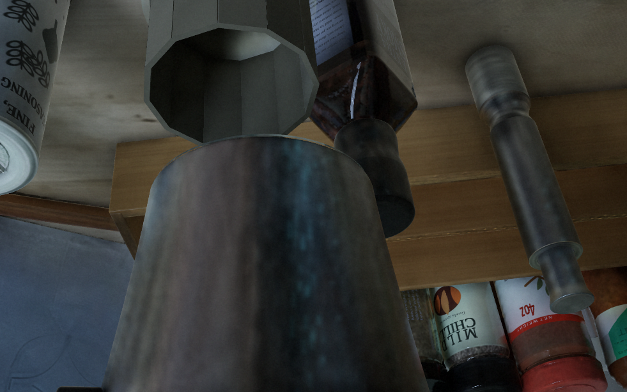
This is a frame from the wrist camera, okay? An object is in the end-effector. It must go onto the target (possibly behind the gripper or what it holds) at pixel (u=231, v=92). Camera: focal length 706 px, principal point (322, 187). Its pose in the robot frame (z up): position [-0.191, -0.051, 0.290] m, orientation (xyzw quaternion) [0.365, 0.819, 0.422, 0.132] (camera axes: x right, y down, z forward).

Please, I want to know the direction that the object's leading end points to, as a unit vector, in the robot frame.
[-0.09, -0.03, -1.00]
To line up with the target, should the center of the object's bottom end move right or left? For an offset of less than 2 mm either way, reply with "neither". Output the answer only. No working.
left
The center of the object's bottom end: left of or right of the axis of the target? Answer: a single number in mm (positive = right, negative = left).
+6
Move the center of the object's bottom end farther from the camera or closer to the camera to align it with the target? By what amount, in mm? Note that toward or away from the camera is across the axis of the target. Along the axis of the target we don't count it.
0 mm
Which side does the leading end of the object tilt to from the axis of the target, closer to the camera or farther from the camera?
closer
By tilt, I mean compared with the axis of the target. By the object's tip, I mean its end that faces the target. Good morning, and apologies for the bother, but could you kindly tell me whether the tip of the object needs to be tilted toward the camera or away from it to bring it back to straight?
Away
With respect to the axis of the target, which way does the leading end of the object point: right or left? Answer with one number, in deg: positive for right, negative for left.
+2
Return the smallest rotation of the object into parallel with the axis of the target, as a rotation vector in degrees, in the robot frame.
[2, -5, 0]
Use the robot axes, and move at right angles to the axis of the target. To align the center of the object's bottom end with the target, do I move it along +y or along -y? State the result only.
-y
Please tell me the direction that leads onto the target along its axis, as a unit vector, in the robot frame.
[0.00, 0.00, -1.00]
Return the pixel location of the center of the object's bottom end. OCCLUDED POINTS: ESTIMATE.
(262, 201)
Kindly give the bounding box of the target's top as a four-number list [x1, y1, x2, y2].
[143, 23, 317, 149]
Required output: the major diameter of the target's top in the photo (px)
175
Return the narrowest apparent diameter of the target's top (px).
125
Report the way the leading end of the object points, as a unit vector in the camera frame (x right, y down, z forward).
[-0.05, -0.84, 0.54]
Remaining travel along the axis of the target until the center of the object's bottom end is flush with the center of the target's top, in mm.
33 mm
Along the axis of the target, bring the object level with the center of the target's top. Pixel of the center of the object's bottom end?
(257, 92)
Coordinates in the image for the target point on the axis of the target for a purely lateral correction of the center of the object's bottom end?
(233, 201)
